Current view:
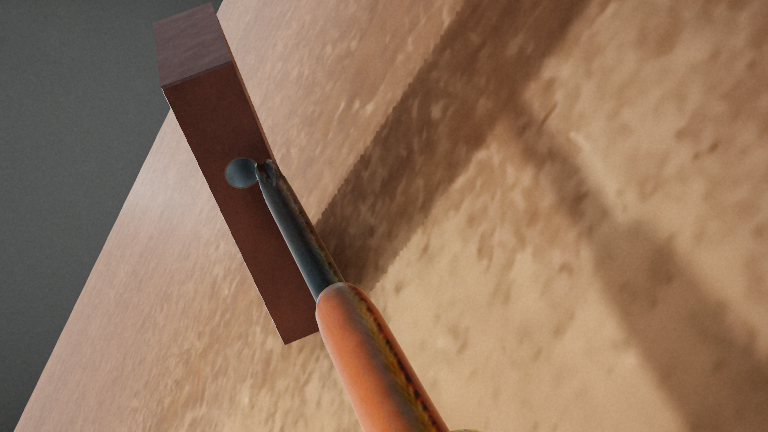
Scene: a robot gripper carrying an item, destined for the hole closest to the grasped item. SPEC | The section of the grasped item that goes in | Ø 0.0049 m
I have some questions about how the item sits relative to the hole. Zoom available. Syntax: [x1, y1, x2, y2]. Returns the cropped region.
[160, 140, 320, 300]
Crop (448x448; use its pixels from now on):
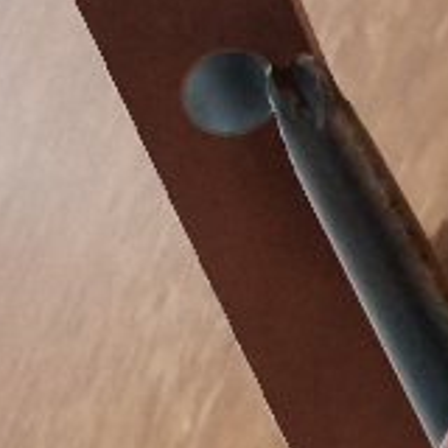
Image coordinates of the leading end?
(291, 73)
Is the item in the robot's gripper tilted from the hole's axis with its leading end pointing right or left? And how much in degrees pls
left, 5 degrees
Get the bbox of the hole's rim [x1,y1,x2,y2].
[186, 52, 274, 131]
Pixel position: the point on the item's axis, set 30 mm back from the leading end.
(445, 364)
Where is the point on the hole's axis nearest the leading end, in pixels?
(235, 107)
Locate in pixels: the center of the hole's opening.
(230, 92)
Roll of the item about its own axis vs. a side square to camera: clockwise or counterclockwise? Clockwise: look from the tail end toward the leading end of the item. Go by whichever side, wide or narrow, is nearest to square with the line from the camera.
clockwise
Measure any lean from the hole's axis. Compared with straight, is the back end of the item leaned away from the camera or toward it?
Away from the camera
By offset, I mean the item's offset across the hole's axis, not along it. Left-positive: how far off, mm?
-4 mm
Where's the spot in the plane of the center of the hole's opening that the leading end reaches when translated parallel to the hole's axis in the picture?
(285, 58)
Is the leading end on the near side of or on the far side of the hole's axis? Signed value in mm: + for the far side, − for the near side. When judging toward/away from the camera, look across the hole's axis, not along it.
-1
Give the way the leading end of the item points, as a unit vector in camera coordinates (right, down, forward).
[-0.38, -0.54, 0.75]
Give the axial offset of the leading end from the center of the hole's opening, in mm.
2 mm
